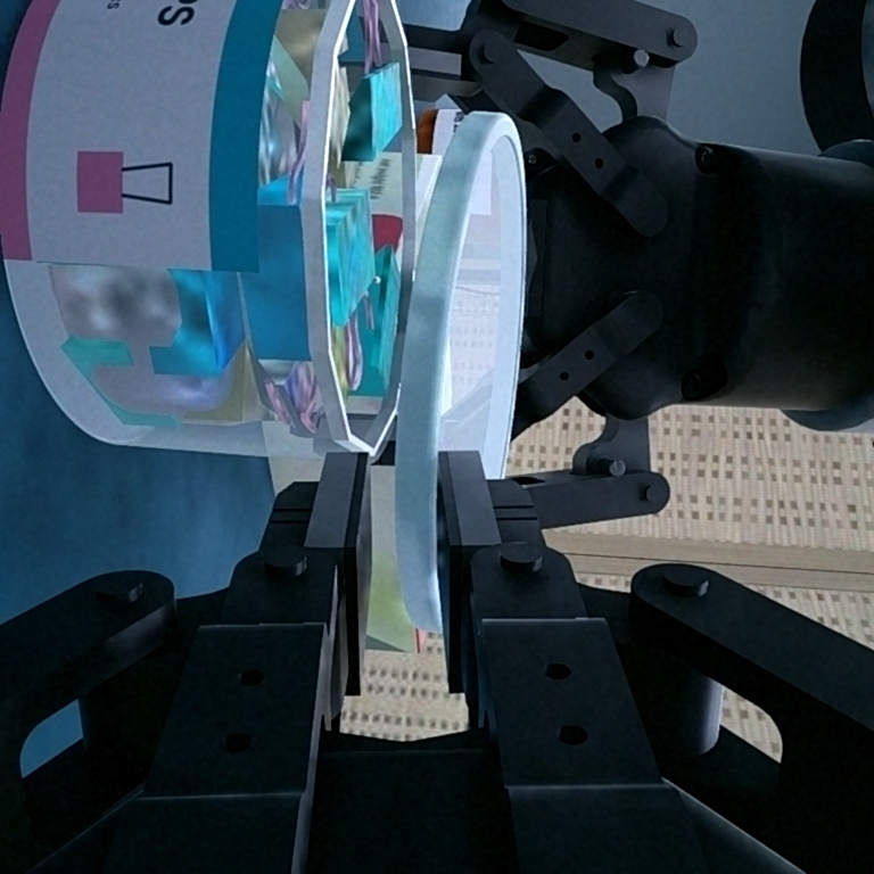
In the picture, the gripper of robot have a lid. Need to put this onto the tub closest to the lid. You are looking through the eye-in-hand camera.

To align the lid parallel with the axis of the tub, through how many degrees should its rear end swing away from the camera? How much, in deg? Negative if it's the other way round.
4
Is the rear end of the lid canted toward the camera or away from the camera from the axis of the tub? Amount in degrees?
toward, 4 deg
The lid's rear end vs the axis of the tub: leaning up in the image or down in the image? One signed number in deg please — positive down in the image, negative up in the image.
3
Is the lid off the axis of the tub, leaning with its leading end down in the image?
no
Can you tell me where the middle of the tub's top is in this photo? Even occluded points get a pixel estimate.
x=381, y=224
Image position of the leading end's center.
x=459, y=376
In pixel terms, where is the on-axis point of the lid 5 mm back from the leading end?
x=483, y=378
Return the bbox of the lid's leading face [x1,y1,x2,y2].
[393, 112, 501, 628]
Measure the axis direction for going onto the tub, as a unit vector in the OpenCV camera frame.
[-0.99, -0.05, 0.14]
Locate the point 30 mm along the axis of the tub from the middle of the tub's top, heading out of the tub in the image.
x=528, y=228
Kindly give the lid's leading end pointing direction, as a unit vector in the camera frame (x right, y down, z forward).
[-0.98, -0.11, 0.19]
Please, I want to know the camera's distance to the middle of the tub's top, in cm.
20.7 cm
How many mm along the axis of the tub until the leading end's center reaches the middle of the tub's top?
17.5 mm
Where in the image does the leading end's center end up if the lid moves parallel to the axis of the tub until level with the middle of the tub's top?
x=374, y=372
